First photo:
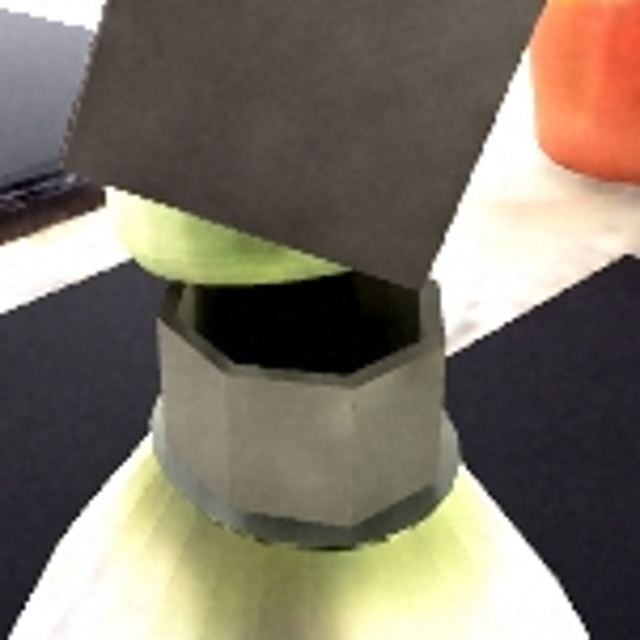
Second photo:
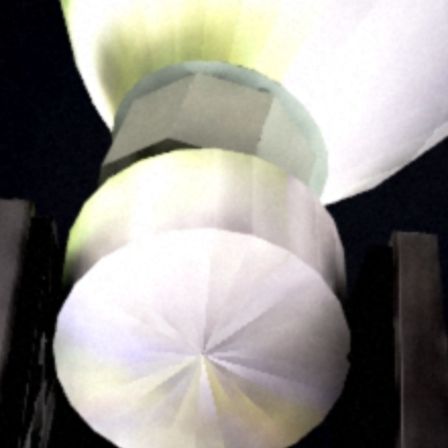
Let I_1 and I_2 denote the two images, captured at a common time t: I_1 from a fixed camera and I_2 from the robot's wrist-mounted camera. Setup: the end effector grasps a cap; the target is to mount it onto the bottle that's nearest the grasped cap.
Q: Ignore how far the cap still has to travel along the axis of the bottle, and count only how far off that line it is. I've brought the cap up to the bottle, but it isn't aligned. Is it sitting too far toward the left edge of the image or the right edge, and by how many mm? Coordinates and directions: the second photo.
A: The right edge, 2.6 mm
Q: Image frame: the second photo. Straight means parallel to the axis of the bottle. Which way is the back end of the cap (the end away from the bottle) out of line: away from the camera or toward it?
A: Toward it
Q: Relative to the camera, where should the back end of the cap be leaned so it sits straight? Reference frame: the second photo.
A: Away from the camera
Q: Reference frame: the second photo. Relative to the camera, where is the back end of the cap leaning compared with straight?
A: Toward the camera
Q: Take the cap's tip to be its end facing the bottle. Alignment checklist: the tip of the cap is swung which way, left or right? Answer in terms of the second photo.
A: left
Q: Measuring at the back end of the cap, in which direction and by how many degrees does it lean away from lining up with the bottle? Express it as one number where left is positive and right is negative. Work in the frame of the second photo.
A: -9.6°
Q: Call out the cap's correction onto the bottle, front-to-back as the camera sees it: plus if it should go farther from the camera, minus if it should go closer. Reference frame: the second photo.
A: +1.3 mm
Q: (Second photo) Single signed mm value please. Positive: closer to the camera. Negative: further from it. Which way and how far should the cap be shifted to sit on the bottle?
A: -1.3
